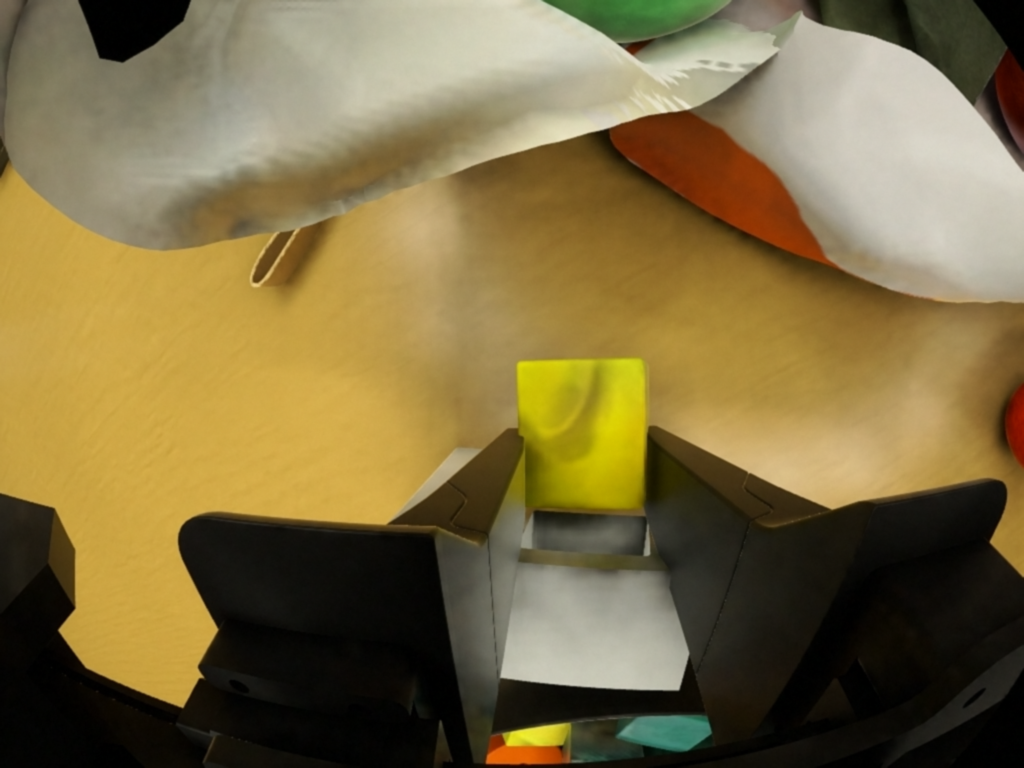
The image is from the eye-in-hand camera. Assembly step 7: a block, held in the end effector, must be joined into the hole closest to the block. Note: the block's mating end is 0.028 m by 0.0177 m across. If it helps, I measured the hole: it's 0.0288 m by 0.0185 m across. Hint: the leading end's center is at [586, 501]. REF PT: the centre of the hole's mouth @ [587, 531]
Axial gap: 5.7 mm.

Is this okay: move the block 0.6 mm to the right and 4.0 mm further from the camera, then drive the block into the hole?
Not yet. That move goes the wrong way. Swing the block's back end 3° to the right and 11° nearer to the camera, pivoting on its leading end. Roll it 6° anticlockwise, as seen from its back end. Move the block 0.6 mm to the right and 4.0 mm nearer to the camera. Then push it straight in.
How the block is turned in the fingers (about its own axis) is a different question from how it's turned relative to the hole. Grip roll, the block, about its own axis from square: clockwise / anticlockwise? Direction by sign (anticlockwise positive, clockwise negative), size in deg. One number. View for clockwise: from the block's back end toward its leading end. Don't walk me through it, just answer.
-16
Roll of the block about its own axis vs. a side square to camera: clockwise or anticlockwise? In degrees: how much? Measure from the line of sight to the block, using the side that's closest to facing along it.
9° clockwise
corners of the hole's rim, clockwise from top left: [531, 509], [647, 516], [652, 556], [517, 547]
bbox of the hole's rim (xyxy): [517, 509, 652, 556]
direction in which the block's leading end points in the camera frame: [0.02, 1.00, 0.01]
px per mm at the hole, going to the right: 4.4
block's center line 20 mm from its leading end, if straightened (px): [590, 418]
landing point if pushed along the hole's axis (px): [585, 523]
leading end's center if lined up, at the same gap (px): [588, 509]
